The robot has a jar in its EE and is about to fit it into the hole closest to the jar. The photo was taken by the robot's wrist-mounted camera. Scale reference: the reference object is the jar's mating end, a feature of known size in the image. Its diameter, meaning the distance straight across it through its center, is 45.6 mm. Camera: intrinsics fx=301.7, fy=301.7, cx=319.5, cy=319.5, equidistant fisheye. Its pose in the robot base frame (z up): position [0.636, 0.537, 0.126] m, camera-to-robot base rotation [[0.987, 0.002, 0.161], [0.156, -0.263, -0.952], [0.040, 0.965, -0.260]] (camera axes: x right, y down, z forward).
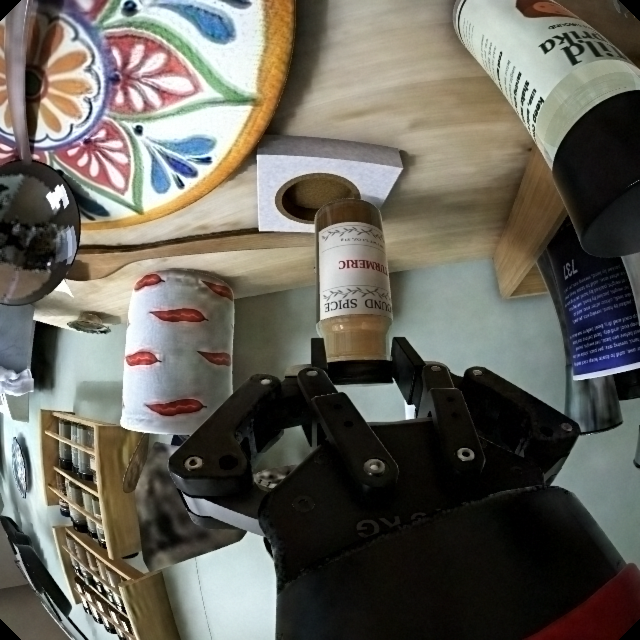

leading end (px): [347, 216]
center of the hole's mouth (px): [317, 201]
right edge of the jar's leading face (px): [380, 215]
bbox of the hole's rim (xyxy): [281, 178, 353, 220]
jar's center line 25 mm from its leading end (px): [350, 248]
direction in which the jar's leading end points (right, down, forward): [-0.02, -0.97, 0.26]
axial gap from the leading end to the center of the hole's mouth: 4.2 mm
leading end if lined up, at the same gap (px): [318, 206]
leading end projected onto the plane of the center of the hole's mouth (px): [347, 211]
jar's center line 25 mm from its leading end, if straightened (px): [350, 248]
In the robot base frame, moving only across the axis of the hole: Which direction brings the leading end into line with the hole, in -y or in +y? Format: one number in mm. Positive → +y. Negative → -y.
9.3
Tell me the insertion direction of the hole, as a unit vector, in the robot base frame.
[0.00, 0.00, -1.00]
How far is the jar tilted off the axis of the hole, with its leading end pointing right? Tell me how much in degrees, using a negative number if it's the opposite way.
1
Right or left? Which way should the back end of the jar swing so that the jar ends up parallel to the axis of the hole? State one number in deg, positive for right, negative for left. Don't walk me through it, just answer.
1
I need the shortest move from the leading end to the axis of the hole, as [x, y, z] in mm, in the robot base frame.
[-22.0, 9.3, 0.0]
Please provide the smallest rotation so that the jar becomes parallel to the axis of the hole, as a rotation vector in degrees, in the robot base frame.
[0, 1, 0]
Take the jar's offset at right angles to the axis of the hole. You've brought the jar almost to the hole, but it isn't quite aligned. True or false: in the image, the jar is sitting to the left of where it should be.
False
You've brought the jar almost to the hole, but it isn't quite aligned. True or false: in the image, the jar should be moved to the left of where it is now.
True
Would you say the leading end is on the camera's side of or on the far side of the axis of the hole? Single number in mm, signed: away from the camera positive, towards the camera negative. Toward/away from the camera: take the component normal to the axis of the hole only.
14.2
